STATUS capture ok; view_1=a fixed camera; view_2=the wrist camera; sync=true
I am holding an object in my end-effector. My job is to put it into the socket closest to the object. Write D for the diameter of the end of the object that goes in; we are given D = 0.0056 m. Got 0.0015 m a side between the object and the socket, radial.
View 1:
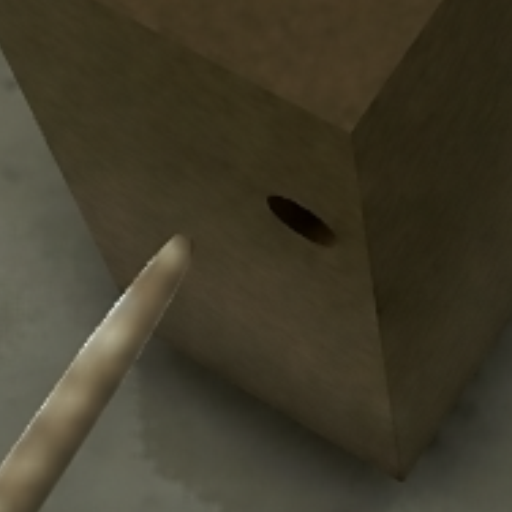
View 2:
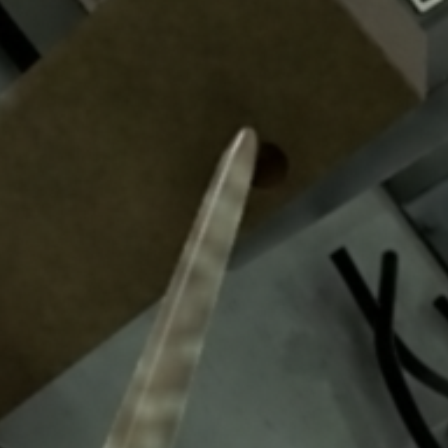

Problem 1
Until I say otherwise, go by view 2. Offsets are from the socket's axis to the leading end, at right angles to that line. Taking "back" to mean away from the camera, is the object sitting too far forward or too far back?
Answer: too far forward
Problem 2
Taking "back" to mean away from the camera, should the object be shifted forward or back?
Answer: back
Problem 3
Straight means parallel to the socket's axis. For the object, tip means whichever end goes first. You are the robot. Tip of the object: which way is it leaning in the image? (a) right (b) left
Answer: b
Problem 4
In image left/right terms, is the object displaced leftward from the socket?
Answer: Yes
